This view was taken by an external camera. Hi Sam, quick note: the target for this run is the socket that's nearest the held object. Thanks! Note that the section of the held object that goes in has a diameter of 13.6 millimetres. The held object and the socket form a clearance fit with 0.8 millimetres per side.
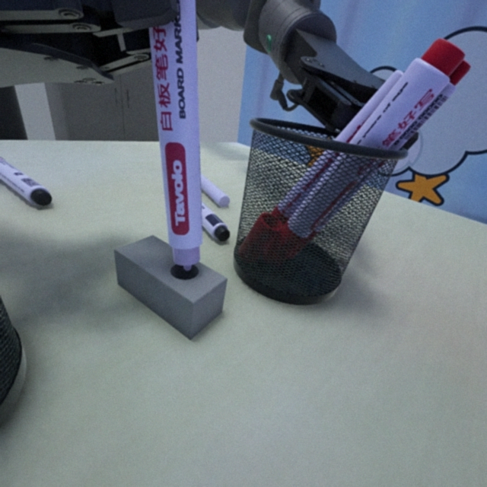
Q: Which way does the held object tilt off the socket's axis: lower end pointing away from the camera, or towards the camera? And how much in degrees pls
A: 7.2° towards
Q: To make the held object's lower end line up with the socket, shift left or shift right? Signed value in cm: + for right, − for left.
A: -0.15
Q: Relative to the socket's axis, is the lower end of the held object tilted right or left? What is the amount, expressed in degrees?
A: 6.0° right
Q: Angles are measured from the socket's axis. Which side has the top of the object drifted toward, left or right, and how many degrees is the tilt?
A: Left, 6.0°
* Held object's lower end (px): [187, 270]
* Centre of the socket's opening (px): [184, 270]
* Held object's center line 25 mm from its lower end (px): [185, 226]
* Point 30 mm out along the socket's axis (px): [187, 221]
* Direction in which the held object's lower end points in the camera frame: [-0.04, 0.91, 0.41]
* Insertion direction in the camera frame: [-0.16, 0.85, 0.50]
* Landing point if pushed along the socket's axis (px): [187, 272]
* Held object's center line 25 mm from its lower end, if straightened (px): [190, 229]
